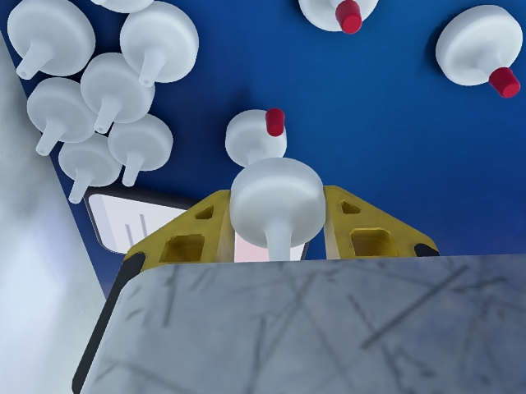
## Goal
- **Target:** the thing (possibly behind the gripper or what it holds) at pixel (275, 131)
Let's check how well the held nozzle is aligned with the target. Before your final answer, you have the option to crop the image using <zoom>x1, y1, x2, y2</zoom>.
<zoom>150, 60, 390, 300</zoom>
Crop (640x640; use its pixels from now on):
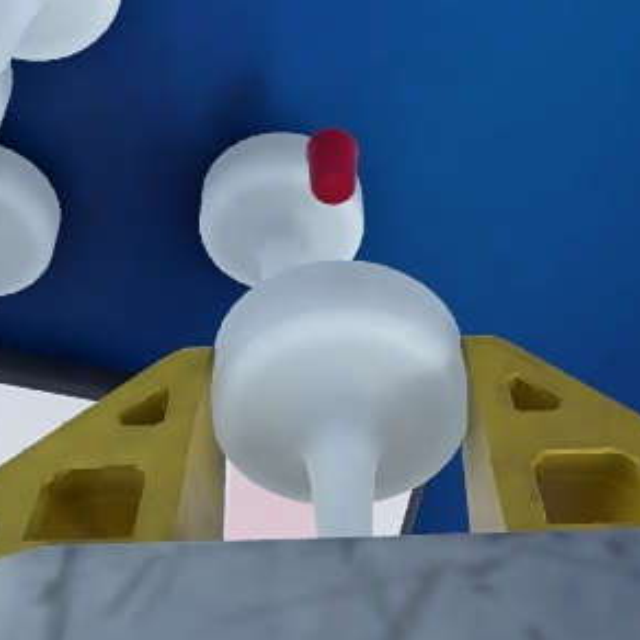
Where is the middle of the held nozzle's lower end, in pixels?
(338, 362)
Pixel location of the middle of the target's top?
(333, 190)
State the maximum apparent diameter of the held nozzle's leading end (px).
249 px
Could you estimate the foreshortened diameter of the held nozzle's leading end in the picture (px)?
193 px
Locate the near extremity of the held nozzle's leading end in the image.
(334, 258)
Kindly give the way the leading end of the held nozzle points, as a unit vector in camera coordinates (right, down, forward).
[0.00, -0.63, 0.77]
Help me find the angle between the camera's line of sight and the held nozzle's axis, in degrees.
39 degrees
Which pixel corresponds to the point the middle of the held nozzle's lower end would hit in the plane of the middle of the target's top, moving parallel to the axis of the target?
(332, 182)
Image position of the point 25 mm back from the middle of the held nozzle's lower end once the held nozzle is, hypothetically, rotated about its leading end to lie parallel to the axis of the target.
(343, 523)
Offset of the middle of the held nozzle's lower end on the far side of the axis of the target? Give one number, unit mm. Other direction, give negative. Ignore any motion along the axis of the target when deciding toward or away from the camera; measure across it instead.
-1.5
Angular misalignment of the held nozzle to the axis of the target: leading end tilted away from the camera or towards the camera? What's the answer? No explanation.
away
